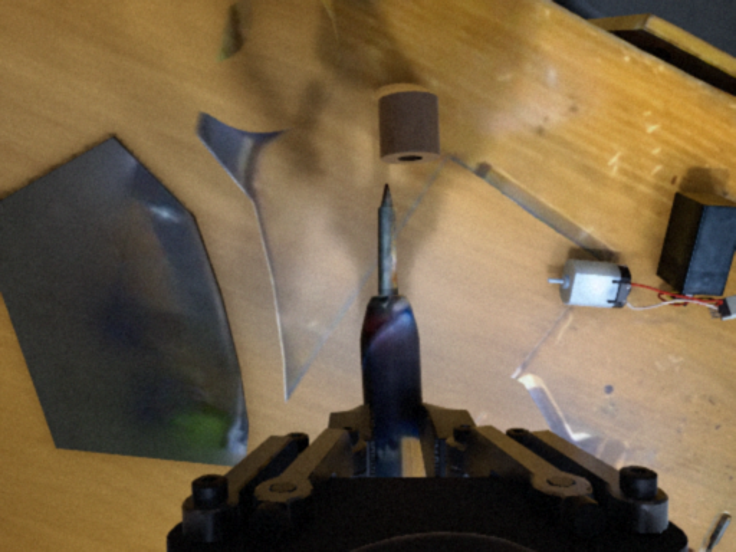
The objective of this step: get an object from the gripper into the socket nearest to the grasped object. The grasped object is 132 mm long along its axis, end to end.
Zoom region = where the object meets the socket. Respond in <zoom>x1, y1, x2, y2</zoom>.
<zoom>320, 100, 470, 250</zoom>
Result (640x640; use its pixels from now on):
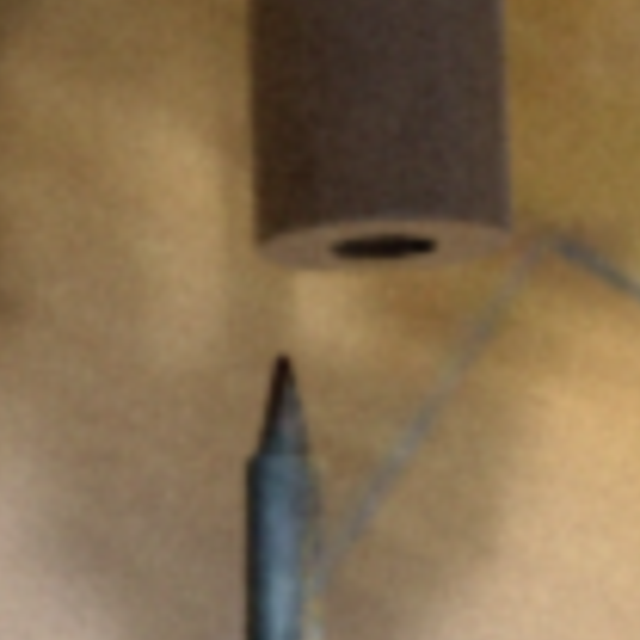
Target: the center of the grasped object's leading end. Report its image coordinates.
(281, 354)
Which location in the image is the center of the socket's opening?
(383, 247)
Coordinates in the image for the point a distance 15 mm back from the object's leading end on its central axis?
(289, 532)
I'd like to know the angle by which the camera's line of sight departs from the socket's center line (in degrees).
78
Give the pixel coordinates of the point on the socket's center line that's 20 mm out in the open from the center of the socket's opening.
(392, 485)
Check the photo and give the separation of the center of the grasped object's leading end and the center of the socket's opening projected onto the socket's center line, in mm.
9
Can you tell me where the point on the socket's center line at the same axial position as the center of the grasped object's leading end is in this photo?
(387, 349)
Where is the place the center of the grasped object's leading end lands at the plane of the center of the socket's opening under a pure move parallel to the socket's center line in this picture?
(277, 252)
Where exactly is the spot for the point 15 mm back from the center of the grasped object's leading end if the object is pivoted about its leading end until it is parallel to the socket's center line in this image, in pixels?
(288, 532)
